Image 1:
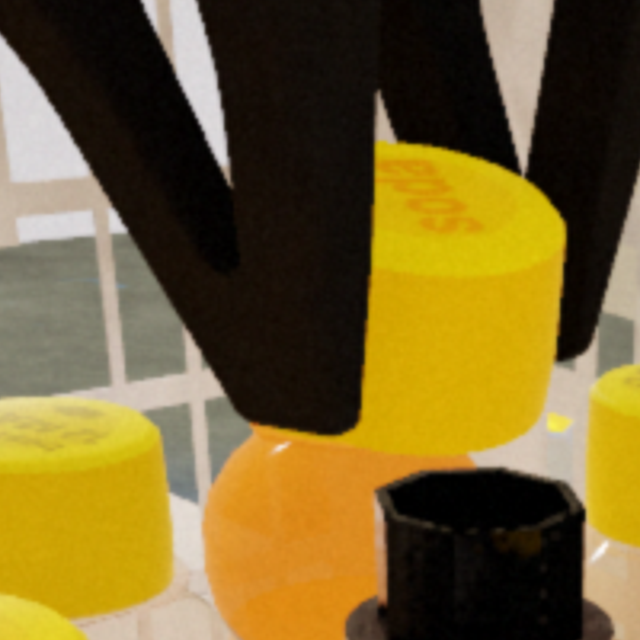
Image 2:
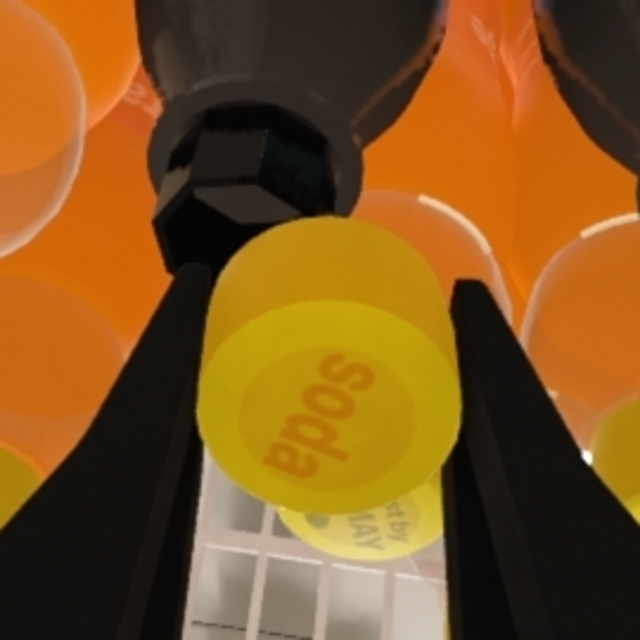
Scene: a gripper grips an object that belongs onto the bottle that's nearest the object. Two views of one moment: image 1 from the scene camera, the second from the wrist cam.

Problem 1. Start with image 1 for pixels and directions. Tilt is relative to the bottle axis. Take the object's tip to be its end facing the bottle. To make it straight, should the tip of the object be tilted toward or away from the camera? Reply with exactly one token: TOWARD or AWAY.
TOWARD
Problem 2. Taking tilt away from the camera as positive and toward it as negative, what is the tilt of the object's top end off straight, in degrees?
-12°
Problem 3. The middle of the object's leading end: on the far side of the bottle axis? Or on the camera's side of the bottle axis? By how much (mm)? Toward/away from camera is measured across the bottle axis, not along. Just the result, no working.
Camera's side, 11 mm
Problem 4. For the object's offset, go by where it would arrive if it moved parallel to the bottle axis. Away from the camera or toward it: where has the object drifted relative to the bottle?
Toward it
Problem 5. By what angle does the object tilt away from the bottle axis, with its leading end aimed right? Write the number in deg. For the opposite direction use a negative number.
-5
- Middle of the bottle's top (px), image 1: (478, 498)
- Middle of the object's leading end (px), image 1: (404, 384)
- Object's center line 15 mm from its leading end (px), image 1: (414, 237)
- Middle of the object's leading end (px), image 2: (327, 321)
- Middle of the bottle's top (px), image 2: (239, 243)
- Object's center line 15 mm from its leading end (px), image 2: (328, 398)
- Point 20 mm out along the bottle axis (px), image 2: (215, 357)
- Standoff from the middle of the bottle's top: 15 mm
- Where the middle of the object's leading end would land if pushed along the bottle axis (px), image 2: (337, 235)
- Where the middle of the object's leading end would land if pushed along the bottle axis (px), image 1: (409, 531)
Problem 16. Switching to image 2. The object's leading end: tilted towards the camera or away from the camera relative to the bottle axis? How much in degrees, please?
Away, 13 deg
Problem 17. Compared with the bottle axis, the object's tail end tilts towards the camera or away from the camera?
Towards
